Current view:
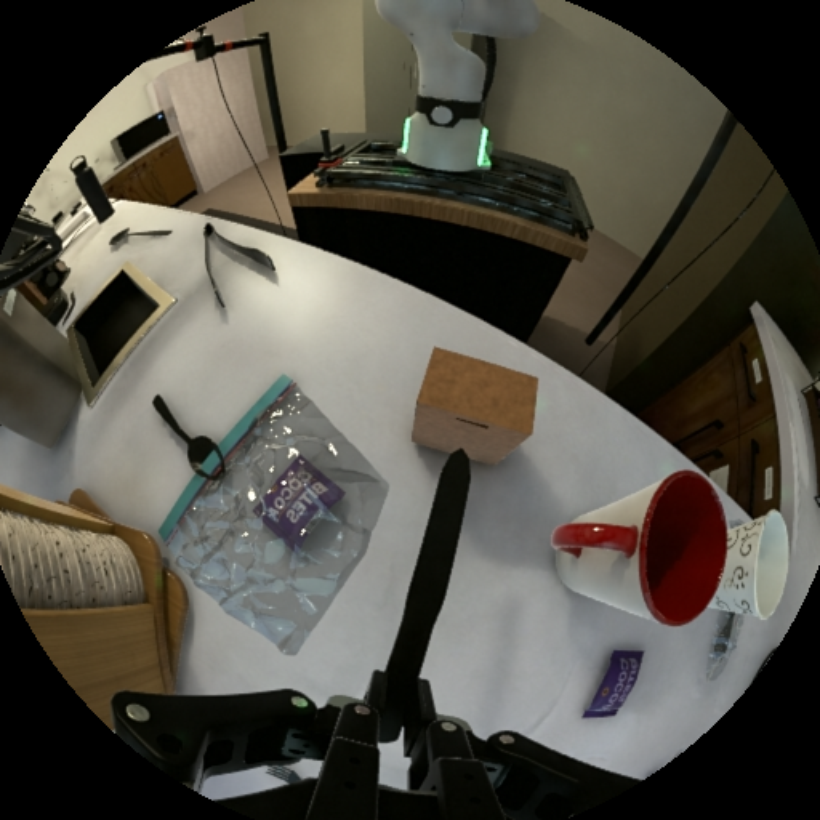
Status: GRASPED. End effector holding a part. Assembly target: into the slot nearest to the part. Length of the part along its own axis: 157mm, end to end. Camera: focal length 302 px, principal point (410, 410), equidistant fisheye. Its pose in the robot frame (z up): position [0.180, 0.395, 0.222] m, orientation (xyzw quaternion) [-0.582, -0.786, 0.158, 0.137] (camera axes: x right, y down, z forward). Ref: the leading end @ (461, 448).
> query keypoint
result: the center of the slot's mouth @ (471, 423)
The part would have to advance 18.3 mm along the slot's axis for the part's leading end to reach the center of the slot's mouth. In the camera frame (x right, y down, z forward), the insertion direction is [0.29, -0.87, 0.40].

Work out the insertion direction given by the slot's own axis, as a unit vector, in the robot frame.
[-1.00, 0.00, 0.00]
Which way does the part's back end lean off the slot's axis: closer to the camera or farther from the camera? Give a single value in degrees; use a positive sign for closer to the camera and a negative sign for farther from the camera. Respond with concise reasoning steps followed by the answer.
If it were straight, the part would be seen about 71° from end-on
It's seen about 63° from end-on
Its back end leans 71 - 63 = 8° closer to the camera, so its leading end points farther from the camera
Answer: 8
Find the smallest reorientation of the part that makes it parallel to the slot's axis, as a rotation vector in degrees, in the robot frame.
[0, 8, -1]
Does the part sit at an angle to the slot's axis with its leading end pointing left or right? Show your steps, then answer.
Leading end at (461, 448)
50 mm back along its center line: (440, 540)
If it were straight, that would be at (436, 541)
The difference has a component of 2.9 px right
At about 2.09 px/mm, that's 2.9 / 2.09 = 1.4 mm
Its back end leans asin(1.4 / 50) = 2° that way, so its leading end points left
Answer: left
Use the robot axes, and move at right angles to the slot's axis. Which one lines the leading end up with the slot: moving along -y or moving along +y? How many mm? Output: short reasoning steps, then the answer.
Move right ≈ 2.3 mm, along [0.00, 0.99, 0.12]
Move farther from the camera ≈ 6.9 mm, along [0.00, 0.12, -0.99]
y: 2.3 × 0.99 + 6.9 × 0.12 = 3.1 mm
Answer: +y, 3.1 mm
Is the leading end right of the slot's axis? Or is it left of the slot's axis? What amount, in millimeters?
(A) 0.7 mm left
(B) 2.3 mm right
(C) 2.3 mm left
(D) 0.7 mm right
C
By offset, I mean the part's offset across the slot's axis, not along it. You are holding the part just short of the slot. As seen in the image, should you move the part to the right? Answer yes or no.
Yes
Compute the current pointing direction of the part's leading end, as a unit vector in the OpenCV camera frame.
[0.27, -0.81, 0.53]
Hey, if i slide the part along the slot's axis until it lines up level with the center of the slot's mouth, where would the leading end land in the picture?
(469, 417)
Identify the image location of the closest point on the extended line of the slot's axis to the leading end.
(465, 453)
